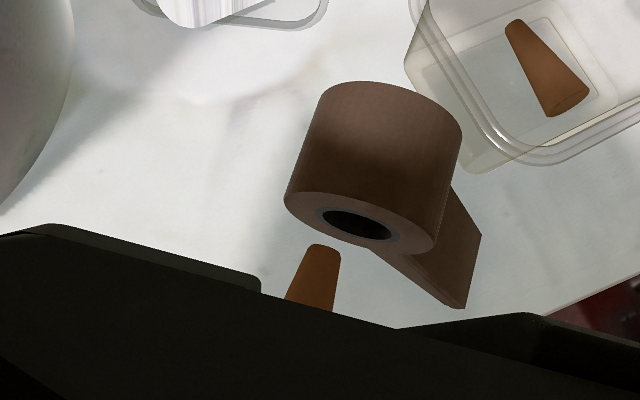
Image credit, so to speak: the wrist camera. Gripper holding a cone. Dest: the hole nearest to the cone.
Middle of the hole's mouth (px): (356, 225)
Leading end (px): (326, 248)
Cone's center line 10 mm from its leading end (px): (312, 291)
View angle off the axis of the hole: 74°
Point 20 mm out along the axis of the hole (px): (331, 307)
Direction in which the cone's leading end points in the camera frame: [0.30, -0.89, 0.34]
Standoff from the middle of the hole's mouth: 8.7 mm
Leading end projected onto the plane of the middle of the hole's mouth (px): (337, 212)
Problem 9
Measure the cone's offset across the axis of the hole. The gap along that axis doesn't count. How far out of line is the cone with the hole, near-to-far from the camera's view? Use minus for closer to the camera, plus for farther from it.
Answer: -5.2 mm
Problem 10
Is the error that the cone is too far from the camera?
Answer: No
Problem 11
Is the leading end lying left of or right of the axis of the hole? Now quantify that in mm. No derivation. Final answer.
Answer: 5.1 mm left
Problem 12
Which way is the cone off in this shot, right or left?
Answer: It's off to the left.
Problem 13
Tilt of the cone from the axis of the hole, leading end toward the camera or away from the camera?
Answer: Away
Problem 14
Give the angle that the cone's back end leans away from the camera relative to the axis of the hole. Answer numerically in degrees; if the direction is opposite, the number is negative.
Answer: -2
